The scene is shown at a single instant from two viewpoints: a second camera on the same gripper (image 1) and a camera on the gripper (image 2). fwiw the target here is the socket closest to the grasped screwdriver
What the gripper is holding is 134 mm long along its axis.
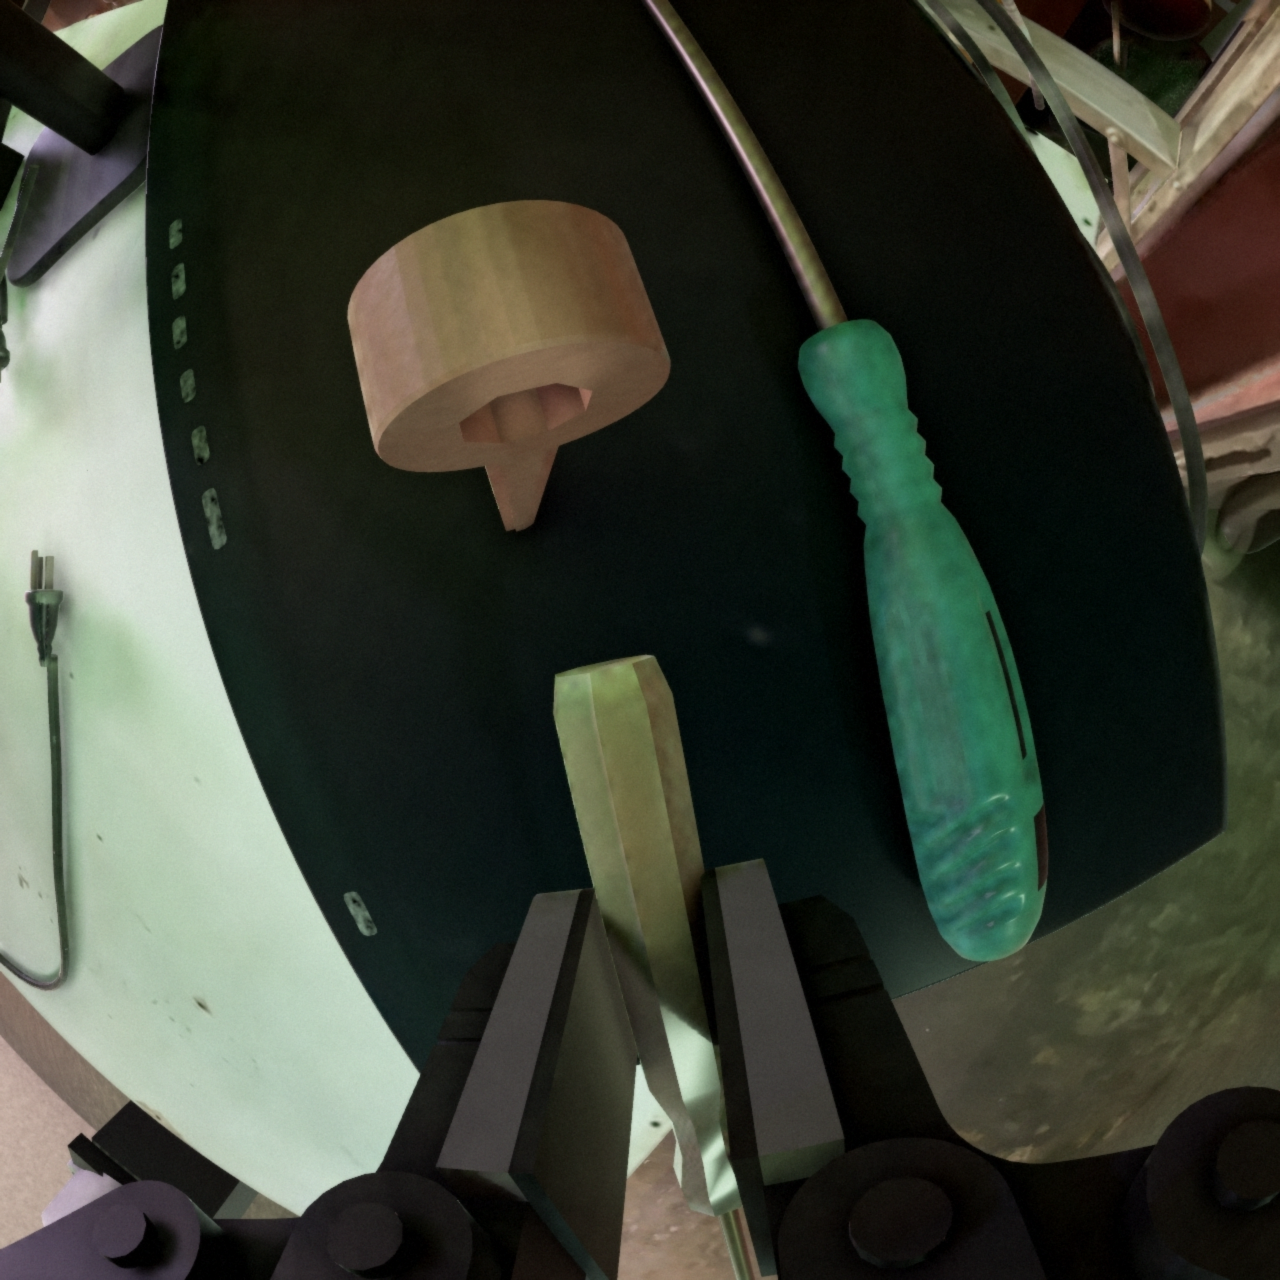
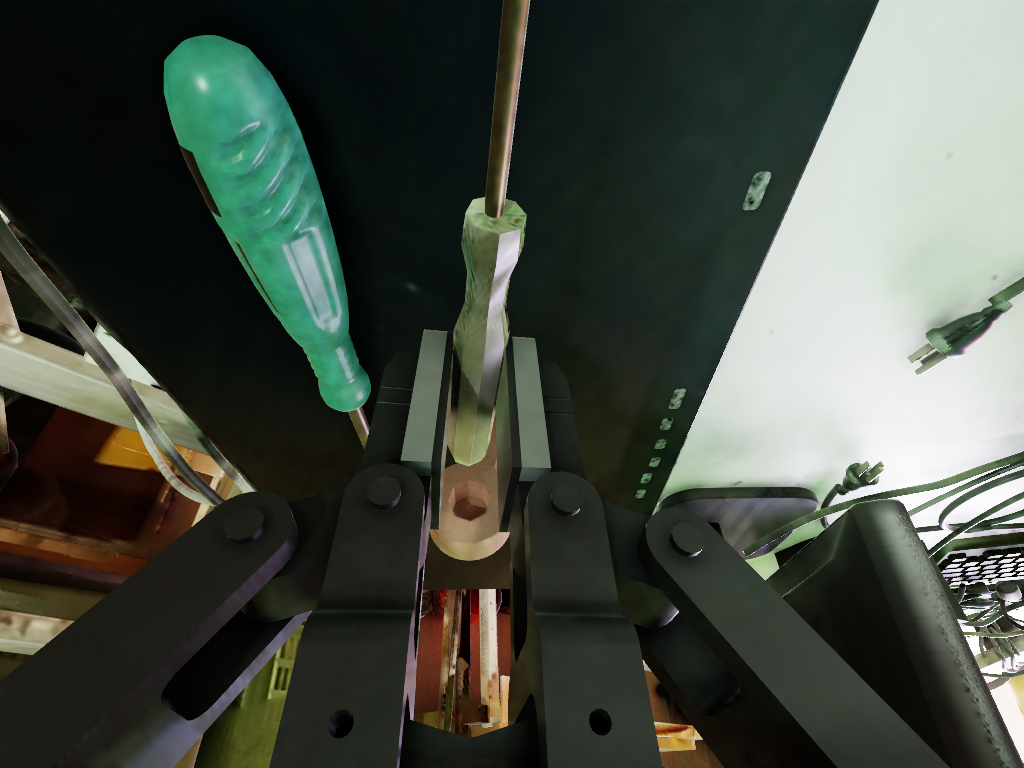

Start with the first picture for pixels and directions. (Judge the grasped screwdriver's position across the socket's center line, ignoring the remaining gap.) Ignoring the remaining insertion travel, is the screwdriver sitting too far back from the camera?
Yes.

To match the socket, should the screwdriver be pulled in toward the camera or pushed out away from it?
Pulled in

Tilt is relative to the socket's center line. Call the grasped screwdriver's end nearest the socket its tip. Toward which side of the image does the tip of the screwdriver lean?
Right
